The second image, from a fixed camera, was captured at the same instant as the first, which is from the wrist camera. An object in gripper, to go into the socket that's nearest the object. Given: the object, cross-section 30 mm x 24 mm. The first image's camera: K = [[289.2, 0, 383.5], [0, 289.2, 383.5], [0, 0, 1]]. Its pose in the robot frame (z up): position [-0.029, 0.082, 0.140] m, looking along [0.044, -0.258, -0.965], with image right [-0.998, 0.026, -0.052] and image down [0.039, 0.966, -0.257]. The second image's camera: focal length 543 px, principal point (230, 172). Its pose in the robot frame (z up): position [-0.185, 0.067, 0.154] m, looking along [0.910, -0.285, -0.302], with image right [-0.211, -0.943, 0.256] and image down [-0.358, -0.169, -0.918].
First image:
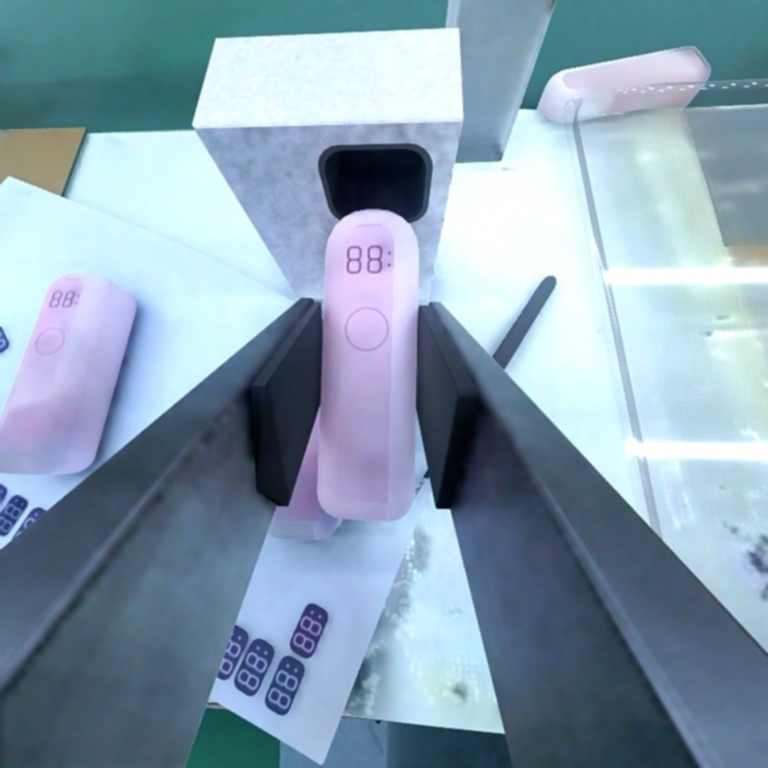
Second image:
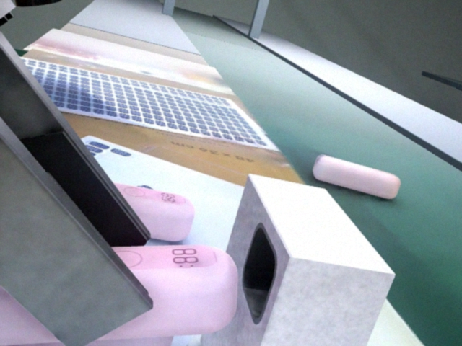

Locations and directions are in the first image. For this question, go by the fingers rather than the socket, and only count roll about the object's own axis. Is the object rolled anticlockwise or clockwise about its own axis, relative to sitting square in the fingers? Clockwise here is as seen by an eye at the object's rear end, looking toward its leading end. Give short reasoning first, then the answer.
Across its leading end, its midline runs from (354, 224) to (396, 222)
Square in the fingers, that would run from (353, 222) to (396, 224)
So it's rolled about 7° anticlockwise
So: Anticlockwise
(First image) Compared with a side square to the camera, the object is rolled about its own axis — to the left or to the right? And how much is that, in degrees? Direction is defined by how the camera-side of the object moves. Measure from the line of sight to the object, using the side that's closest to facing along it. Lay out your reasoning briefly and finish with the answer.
Across its leading end, its midline runs from (354, 224) to (396, 222)
Square to the camera, that would run from (353, 222) to (396, 224)
So it's rolled about 8° to the left
So: 8° left
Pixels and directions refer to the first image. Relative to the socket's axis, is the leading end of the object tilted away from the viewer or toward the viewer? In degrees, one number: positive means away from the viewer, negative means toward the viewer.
-12
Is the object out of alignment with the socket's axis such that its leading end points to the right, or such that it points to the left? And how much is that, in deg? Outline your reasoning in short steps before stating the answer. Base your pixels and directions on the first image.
Leading end at (375, 223)
50 mm back along its center line: (371, 368)
If it were straight, that would be at (368, 361)
The difference has a component of 3.8 px to the right
At about 3.16 px/mm, that's 3.8 / 3.16 = 1.2 mm
Its rear end leans asin(1.2 / 50) = 1° that way, so its leading end points to the left
So: 1° left
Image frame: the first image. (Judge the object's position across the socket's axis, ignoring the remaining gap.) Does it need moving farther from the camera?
No.
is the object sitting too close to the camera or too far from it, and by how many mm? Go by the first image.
too far from the camera, 7.7 mm
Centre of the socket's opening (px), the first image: (376, 189)
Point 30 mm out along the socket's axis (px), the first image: (372, 270)
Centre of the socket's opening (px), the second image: (258, 271)
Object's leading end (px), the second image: (236, 286)
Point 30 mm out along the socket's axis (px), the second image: (174, 258)
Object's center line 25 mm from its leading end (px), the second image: (165, 289)
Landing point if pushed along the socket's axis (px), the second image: (251, 288)
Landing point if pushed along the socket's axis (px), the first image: (376, 209)
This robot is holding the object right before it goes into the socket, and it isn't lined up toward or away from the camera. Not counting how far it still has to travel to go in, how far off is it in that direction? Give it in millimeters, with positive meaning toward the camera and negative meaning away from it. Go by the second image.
-4.4 mm
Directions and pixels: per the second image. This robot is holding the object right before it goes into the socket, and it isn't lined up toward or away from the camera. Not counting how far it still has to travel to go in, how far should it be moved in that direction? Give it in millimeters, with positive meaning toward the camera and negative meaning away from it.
+4.4 mm
